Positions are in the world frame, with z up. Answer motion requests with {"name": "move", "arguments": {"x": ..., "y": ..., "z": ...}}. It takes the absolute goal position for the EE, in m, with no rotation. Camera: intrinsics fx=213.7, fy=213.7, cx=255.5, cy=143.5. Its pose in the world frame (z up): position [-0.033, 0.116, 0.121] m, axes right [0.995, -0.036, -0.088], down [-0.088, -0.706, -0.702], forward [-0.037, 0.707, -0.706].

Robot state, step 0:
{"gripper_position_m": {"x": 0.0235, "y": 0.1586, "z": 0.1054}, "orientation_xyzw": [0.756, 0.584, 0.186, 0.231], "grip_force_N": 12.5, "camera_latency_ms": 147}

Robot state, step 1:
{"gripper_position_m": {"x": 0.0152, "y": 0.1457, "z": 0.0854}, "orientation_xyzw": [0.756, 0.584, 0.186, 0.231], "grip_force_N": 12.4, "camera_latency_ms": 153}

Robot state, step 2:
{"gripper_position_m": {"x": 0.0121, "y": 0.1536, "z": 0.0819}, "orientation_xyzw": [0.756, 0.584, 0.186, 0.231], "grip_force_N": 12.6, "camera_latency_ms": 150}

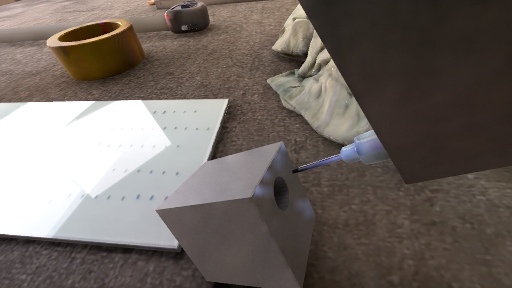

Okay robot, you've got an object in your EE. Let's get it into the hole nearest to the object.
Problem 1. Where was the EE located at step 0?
{"x": 0.0235, "y": 0.1586, "z": 0.1054}
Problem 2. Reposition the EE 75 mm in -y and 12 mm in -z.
{"name": "move", "arguments": {"x": 0.0121, "y": 0.0786, "z": 0.0699}}
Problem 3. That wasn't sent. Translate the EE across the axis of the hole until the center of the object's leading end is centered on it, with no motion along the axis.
{"name": "move", "arguments": {"x": 0.0125, "y": 0.1478, "z": 0.0783}}
